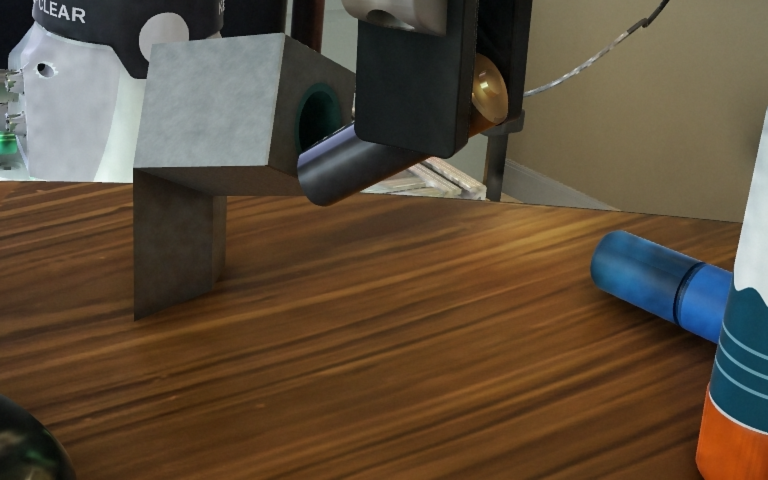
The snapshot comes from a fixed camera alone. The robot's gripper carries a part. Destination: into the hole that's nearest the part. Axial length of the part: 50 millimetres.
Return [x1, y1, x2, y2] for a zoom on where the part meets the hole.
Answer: [190, 0, 530, 340]
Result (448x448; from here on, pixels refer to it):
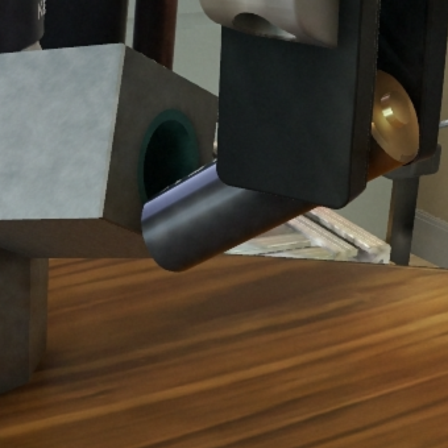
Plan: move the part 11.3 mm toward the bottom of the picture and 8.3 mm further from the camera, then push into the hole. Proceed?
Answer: Not yet. That move goes the wrong way. Tilt the part's back end 22.0° toward the bottom of the picture and 6.3° further from the camera, pivoting on its leading end. Move the part 11.3 mm toward the top of the picture and 8.3 mm further from the camera. Then slide it straight in.
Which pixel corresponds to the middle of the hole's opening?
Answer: (168, 166)
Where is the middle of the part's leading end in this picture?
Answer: (166, 234)
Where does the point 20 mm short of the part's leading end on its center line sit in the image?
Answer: (254, 186)
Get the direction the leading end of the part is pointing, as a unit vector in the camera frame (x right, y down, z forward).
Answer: [-0.71, 0.35, 0.61]
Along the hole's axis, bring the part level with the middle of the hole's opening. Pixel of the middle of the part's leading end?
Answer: (141, 235)
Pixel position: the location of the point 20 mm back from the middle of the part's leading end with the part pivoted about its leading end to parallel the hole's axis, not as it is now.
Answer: (270, 233)
